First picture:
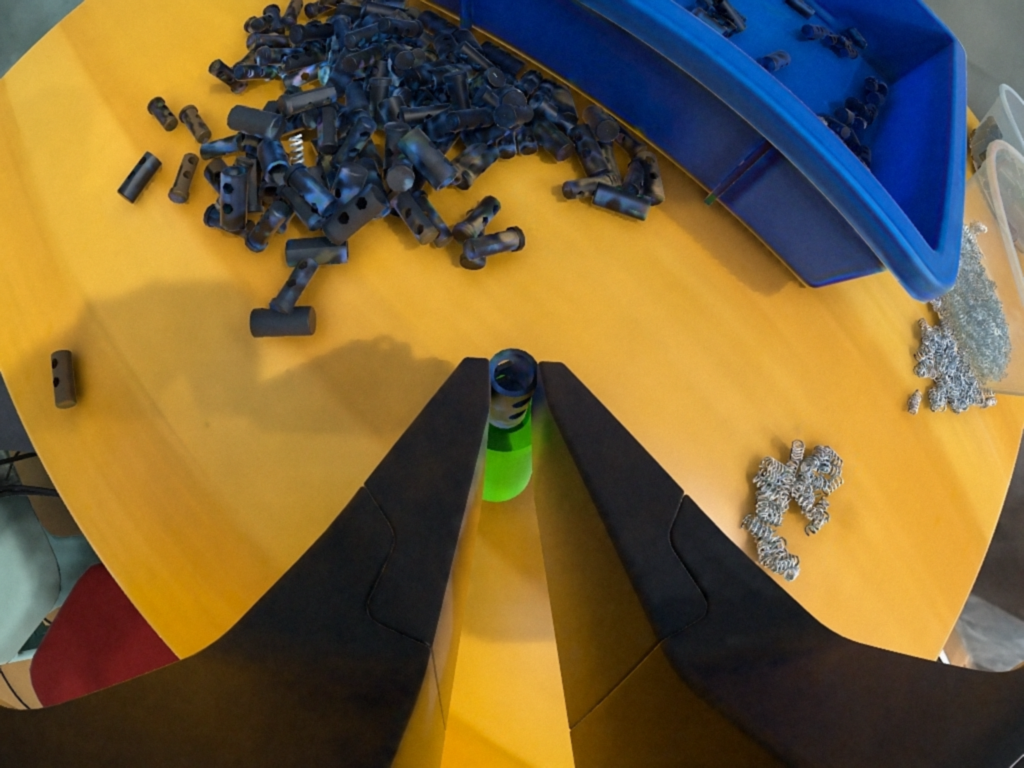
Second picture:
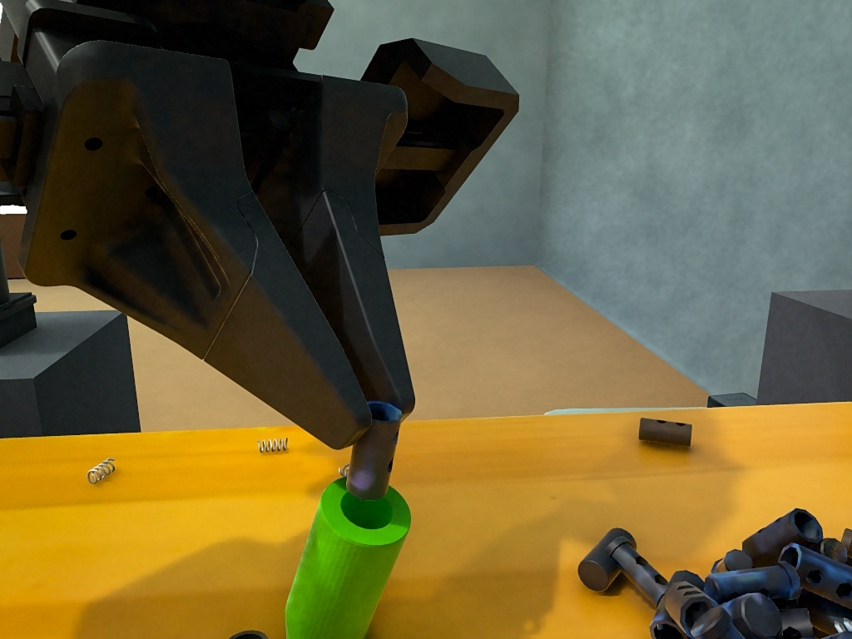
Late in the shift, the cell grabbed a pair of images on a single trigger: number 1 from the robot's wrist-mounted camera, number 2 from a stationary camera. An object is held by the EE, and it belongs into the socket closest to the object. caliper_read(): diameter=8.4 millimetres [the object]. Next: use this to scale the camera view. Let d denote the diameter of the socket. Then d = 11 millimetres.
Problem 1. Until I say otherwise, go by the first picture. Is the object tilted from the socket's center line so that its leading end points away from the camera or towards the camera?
Away
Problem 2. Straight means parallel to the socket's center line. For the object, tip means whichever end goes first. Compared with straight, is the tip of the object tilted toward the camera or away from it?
The tip is tilted 9° away from the camera.
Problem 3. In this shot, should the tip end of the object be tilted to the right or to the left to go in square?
It should be tilted to the right.
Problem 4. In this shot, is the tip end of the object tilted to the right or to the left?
It's tilted to the left.
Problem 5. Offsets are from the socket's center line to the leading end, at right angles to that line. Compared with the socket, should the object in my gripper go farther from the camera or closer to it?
It should go farther from the camera.
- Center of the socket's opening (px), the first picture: (503, 408)
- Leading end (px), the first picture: (504, 408)
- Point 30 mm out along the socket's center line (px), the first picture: (517, 315)
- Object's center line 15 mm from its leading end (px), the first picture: (511, 379)
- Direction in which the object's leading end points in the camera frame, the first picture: [-0.09, 0.36, 0.93]
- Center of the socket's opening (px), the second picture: (366, 508)
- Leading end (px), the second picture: (366, 488)
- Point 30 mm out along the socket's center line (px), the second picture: (410, 391)
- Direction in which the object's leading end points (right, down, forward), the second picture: [-0.18, 0.92, 0.36]
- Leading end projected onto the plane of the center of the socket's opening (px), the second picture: (361, 502)
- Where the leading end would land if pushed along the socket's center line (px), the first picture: (503, 417)
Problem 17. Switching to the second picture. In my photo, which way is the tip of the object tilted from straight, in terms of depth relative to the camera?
Toward the camera
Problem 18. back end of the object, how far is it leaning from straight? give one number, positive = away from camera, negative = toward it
+5°
